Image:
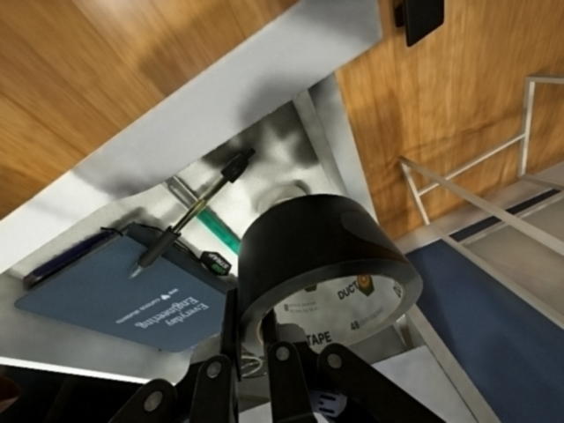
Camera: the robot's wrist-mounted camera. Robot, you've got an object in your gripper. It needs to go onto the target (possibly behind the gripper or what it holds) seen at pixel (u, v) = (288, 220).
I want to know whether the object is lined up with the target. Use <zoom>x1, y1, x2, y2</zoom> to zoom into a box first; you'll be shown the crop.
<zoom>130, 120, 370, 360</zoom>
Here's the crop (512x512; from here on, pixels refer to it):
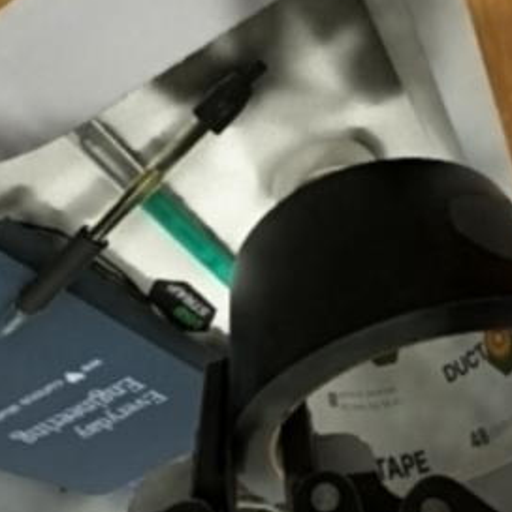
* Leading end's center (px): x=377, y=276
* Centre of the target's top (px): x=336, y=215
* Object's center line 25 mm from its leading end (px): x=400, y=341
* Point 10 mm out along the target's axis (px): x=342, y=231
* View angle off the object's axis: 52 degrees
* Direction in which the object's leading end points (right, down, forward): [-0.17, -0.62, 0.77]
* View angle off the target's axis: 43 degrees
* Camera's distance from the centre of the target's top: 17.8 cm
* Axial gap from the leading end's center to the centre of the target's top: 39.1 mm
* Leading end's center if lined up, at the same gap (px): x=360, y=288
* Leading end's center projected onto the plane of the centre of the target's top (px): x=350, y=203

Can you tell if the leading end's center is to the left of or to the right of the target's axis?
Right

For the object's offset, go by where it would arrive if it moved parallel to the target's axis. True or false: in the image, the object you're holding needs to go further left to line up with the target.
True

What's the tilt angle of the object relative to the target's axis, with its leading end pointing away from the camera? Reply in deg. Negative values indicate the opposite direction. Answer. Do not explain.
0

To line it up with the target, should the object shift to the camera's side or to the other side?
the other side

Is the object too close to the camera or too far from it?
Too close
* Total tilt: 1 degree
